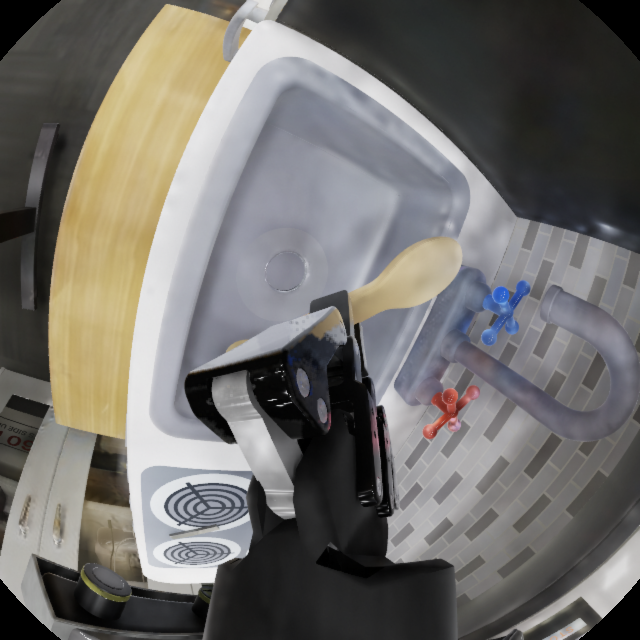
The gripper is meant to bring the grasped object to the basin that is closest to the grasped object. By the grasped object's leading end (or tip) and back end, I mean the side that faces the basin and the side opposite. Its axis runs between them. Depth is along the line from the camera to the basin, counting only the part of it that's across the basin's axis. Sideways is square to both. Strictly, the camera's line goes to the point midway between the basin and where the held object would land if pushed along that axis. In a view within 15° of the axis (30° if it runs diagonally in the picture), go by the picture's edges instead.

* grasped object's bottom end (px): (346, 306)
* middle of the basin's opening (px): (328, 296)
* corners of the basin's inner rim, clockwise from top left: (286, 71), (463, 193), (350, 432), (168, 422)
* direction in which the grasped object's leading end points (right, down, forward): [-0.23, -0.57, 0.79]
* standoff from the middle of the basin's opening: 19.6 mm
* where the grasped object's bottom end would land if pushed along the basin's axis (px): (331, 295)

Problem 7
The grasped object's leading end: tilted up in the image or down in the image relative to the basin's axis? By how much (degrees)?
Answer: up, 14 deg

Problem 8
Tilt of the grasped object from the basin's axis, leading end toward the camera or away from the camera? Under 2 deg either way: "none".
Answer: none
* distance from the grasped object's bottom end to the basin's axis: 2.4 mm
